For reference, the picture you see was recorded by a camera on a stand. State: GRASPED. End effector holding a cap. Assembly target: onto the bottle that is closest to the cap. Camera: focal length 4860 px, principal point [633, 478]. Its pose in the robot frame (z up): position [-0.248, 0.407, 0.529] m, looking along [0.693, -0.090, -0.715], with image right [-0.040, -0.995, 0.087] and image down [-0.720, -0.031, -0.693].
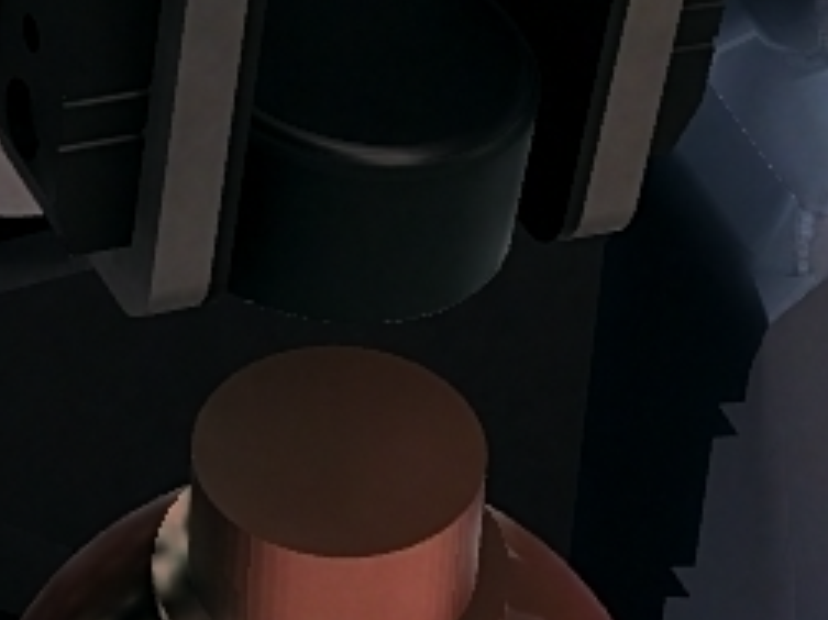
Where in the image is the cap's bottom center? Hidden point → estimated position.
[325, 204]

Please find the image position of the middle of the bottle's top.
[339, 449]

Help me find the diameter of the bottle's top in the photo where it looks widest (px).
297 px

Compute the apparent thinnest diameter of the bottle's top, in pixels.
211 px

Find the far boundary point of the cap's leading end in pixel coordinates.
[330, 91]

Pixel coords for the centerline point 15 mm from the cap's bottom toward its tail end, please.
[355, 57]

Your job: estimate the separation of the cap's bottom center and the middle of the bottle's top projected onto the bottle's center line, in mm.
25.0 mm

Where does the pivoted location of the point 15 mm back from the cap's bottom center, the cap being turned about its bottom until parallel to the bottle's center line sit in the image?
[333, 65]

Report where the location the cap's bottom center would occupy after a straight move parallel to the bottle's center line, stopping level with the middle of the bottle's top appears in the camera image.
[313, 420]

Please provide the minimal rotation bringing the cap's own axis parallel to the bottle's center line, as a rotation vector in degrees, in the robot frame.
[-7, -5, 0]

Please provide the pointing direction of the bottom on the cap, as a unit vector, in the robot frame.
[-0.08, 0.12, -0.99]

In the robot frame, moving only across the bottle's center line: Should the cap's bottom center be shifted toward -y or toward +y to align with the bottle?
-y

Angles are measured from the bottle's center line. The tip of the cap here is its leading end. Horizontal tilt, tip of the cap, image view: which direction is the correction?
Right

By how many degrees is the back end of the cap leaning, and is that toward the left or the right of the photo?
6.5°, toward the right.

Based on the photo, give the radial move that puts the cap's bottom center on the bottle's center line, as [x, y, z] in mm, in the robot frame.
[-3.4, -2.3, 0.0]

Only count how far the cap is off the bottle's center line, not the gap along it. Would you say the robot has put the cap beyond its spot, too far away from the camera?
Yes

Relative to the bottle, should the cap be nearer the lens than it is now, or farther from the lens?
Nearer

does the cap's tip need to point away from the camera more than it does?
yes
